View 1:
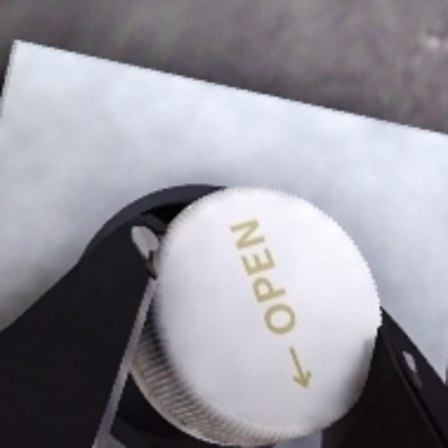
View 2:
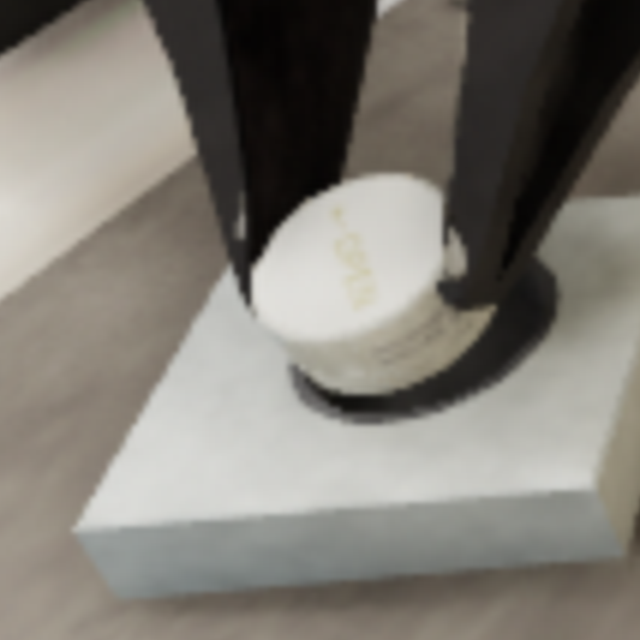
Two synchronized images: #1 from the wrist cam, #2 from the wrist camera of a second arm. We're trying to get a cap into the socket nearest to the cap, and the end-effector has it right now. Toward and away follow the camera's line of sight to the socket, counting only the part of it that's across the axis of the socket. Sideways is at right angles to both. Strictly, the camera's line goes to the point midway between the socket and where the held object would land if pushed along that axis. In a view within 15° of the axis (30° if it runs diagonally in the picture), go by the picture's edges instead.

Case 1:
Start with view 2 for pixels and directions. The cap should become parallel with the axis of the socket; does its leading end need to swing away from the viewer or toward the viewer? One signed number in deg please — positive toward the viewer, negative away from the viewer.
11
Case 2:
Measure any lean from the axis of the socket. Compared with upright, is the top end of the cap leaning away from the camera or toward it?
toward
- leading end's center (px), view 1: (227, 325)
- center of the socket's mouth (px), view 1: (201, 322)
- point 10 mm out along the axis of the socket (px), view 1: (220, 326)
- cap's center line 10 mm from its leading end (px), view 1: (254, 311)
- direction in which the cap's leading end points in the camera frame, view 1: [-0.23, 0.41, 0.88]
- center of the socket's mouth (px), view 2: (426, 329)
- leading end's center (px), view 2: (399, 308)
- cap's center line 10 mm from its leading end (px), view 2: (369, 272)
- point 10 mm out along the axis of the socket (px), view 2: (404, 282)
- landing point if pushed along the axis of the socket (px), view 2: (410, 332)
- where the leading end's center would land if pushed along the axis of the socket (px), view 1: (218, 323)
